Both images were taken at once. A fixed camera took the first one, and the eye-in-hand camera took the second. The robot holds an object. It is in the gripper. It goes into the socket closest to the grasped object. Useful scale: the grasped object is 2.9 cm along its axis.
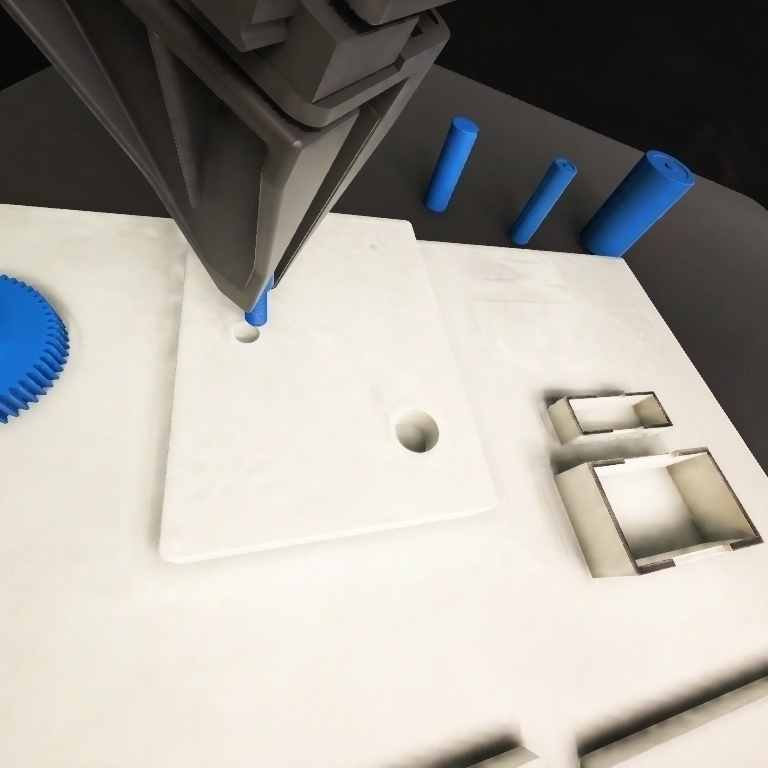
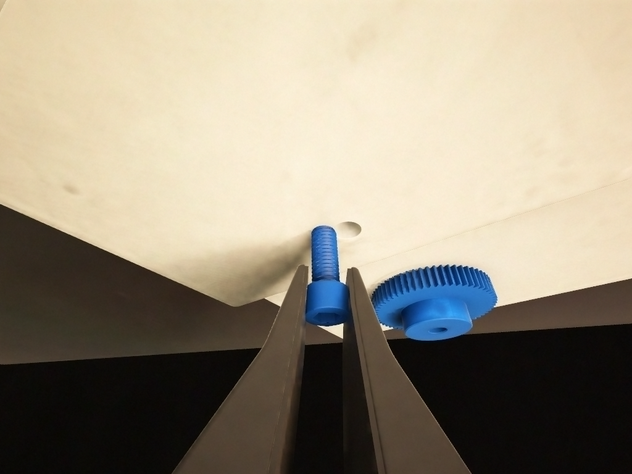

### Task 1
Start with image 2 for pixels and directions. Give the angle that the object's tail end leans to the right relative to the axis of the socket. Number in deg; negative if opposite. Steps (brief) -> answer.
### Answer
Leading end at (323, 233)
20 mm back along its center line: (326, 288)
If it were straight, that would be at (325, 289)
The difference has a component of 0.8 px to the right
At about 3.54 px/mm, that's 0.8 / 3.54 = 0.2 mm
Its tail end leans asin(0.2 / 20) = 1° that way, so its leading end points to the left
=> 1

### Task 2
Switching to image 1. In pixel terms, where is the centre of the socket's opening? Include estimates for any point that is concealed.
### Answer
(246, 333)

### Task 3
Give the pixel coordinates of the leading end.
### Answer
(256, 318)

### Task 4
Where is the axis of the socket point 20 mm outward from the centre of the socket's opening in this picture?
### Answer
(242, 296)

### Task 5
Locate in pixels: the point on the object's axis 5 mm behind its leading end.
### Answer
(255, 310)

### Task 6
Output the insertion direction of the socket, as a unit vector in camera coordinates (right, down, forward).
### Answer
[-0.24, 0.49, 0.84]

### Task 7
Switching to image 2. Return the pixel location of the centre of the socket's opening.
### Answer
(347, 230)

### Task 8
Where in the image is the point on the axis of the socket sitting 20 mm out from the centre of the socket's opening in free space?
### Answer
(352, 287)

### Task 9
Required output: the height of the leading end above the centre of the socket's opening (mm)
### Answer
0.3

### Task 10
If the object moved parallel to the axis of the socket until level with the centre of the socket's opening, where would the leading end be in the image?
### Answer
(323, 232)

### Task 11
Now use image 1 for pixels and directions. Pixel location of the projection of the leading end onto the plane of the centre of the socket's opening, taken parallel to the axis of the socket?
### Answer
(256, 319)
